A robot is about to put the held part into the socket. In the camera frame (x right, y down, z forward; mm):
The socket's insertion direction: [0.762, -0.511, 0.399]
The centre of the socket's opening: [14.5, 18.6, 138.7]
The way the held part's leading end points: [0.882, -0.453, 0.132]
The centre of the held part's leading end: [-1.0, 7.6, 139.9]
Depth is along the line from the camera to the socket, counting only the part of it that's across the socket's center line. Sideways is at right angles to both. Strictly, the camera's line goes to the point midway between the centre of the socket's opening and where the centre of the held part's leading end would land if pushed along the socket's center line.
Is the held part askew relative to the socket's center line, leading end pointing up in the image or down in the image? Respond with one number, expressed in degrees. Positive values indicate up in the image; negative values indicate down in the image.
-8

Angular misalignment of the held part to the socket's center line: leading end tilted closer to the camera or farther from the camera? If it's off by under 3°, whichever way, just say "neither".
closer

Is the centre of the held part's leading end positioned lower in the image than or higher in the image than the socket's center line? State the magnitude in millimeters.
18.1 mm higher

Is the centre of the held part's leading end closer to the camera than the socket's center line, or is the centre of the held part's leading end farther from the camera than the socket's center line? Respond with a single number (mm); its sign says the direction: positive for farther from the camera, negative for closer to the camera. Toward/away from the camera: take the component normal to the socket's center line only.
1.8
